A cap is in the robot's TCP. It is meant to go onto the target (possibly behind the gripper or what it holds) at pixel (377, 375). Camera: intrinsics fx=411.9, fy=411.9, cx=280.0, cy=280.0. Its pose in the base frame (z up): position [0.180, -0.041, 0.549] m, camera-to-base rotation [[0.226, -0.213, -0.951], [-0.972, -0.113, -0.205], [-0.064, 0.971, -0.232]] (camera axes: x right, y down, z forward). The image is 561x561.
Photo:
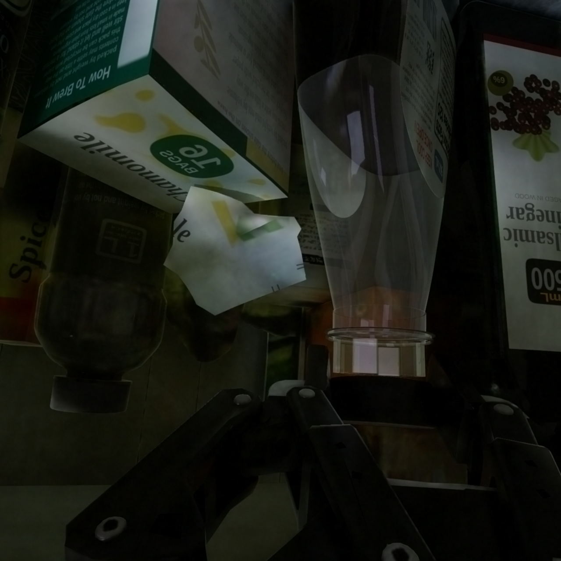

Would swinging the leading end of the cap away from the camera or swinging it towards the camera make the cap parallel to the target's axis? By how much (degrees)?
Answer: 6 degrees towards
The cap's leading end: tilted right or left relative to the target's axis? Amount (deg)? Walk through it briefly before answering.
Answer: Leading end at [378, 382]
10 mm back along its center line: [379, 409]
If it were straight, that would be at [378, 409]
The difference has a component of 0.7 px right
At about 2.78 px/mm, that's 0.7 / 2.78 = 0.3 mm
Its back end leans asin(0.3 / 10) = 2° that way, so its leading end points left
Final answer: 2 degrees left
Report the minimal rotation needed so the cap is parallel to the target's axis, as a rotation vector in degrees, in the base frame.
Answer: [1, -6, 0]
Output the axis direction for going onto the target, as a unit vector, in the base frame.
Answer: [0.00, 0.00, -1.00]
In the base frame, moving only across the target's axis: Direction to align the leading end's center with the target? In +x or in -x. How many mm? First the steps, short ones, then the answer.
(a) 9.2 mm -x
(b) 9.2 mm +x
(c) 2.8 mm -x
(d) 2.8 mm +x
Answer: Move right ≈ -0.3 mm, along [0.44, -0.90, 0.00]
Move away from the camera ≈ -3.3 mm, along [-0.90, -0.44, 0.00]
x: -0.3 × 0.44 + -3.3 × -0.9 = 2.8 mm
Final answer: d
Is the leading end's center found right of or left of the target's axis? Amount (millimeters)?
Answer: 0.3 mm right
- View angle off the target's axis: 89 degrees
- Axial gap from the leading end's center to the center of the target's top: 2.6 mm
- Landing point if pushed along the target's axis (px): [378, 375]
